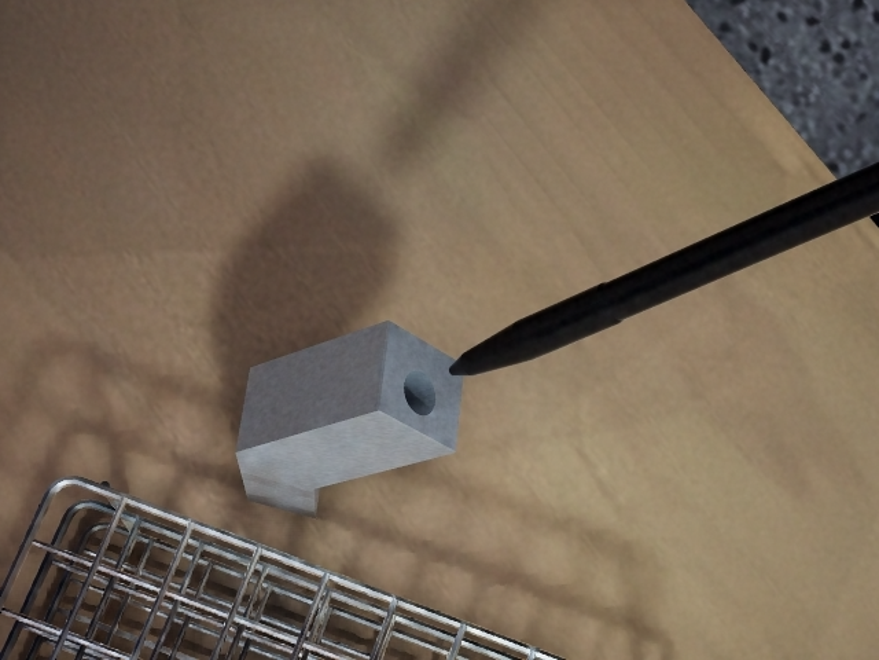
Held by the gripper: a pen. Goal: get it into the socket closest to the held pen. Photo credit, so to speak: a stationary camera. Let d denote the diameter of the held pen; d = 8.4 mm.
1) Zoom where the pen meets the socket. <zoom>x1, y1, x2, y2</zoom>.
<zoom>340, 240, 580, 480</zoom>
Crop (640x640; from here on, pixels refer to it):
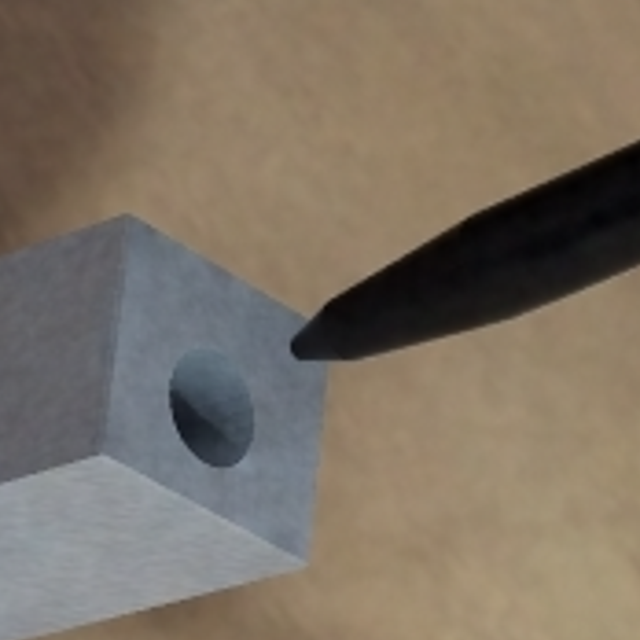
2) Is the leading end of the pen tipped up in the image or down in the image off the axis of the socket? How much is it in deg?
Down, 5°
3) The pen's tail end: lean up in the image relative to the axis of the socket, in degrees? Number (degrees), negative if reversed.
5
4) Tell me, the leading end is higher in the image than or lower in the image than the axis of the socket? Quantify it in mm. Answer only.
Higher, 2.3 mm
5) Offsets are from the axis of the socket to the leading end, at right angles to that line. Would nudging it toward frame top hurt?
Yes
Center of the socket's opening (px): [212, 407]
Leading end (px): [296, 350]
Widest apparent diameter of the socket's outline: 124 px
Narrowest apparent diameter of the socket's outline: 80 px
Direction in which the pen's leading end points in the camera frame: [-0.72, 0.33, 0.61]
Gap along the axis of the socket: 9.7 mm
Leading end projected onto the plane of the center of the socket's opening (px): [202, 378]
